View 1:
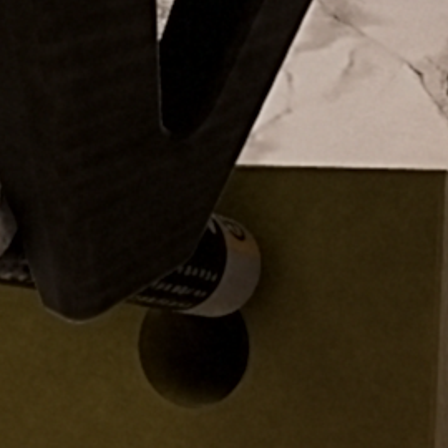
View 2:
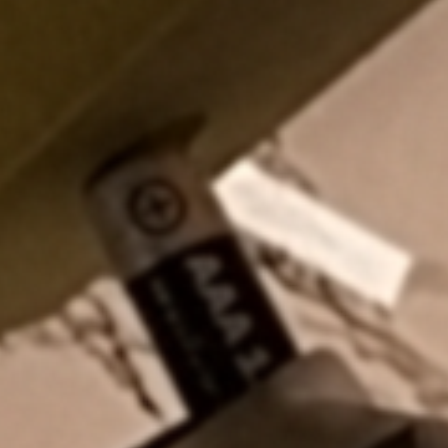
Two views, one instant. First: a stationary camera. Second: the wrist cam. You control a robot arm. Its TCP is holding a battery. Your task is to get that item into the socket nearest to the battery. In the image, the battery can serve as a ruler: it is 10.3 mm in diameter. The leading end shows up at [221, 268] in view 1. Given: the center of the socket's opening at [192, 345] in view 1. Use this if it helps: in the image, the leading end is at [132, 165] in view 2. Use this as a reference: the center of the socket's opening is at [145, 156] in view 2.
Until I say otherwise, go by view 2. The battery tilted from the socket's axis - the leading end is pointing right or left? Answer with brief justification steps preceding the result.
Leading end at [132, 165]
10 mm back along its center line: [187, 273]
If it were straight, that would be at [198, 268]
The difference has a component of 12.4 px left
At about 12.53 px/mm, that's 12.4 / 12.53 = 1.0 mm
Its back end leans asin(1.0 / 10) = 6° that way, so its leading end points right
Answer: right

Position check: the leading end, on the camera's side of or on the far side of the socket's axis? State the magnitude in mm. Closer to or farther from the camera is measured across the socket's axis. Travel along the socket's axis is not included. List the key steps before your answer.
View 2: leading end at [132, 165], socket at [145, 156]
View 1: leading end at [221, 268], socket at [192, 345]
Let g be the gap along the axis, d the offset away from view 2's camera, and s the offset to the right in view 2
s ≈ -1.3 mm
In view 2 it looks 0.1 mm out along the axis: 0.97 g + 0.24 d = 0.1
In view 1 it looks -7.5 mm across the axis (down is positive): 0.7 d + 0.71 s = -7.5
Solving: g = 2.4 mm, d = -9.4 mm
Answer: 9.4 mm to the camera's side

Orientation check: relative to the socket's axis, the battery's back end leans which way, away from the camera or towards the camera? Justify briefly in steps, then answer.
Leading end at [132, 165]
10 mm back along its center line: [187, 273]
If it were straight, that would be at [198, 268]
The difference has a component of 1.1 px towards the camera
At about 1.89 px/mm, that's 1.1 / 1.89 = 0.6 mm
Its back end leans asin(0.6 / 10) = 3° that way, so its leading end points away from the camera
Answer: towards
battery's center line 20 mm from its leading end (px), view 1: [118, 242]
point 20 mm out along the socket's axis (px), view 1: [94, 360]
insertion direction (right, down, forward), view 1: [0.36, 0.12, 0.92]
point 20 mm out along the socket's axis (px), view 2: [269, 345]
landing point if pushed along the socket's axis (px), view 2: [117, 141]
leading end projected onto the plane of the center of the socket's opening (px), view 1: [230, 268]
